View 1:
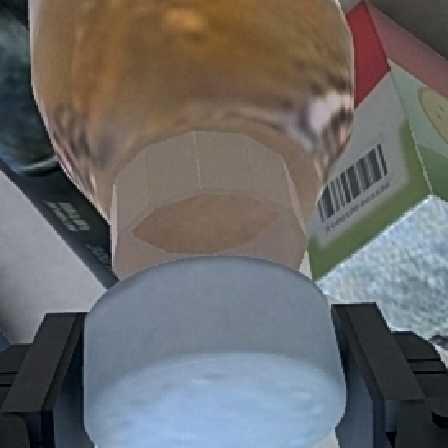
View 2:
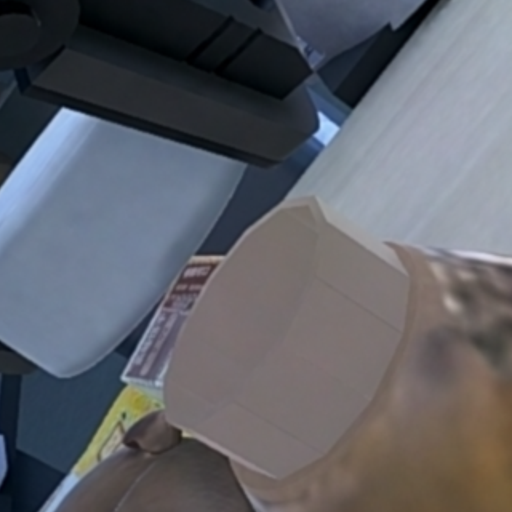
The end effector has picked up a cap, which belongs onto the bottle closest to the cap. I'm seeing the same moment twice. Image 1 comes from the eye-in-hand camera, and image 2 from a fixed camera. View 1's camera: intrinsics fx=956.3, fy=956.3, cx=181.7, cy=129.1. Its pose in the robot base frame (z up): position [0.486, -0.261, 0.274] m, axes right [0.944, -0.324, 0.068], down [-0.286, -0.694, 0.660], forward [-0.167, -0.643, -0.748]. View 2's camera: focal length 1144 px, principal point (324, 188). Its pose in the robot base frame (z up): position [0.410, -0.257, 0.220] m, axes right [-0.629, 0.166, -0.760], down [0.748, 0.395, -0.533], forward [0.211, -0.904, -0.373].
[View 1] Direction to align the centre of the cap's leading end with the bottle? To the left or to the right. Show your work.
Leading end at (206, 324), bottle at (210, 257)
Gap along the axis ≈ 13.8 mm
Pushed straight on, it lands at (199, 257)
Its miss has a component of 10.7 px to the left
Scale that way ≈ 5.92 px/mm
Offset = 10.7 / 5.92 = 1.8 mm
Final answer: Right
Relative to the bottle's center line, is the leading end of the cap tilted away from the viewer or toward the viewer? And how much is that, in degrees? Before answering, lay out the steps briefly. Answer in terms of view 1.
If it were straight, the cap would be seen about 53° from end-on
It's seen about 59° from end-on
Its back end leans 59 - 53 = 6° away from the viewer, so its leading end points toward the viewer
Final answer: Toward, 6°
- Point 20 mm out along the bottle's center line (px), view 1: (222, 356)
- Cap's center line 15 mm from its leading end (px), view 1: (215, 412)
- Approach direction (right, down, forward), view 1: [-0.07, -0.66, 0.75]
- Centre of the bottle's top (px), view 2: (239, 306)
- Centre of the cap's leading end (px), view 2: (157, 241)
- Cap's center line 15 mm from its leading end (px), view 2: (54, 166)
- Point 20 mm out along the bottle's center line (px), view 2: (106, 223)
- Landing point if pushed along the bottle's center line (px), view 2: (248, 298)
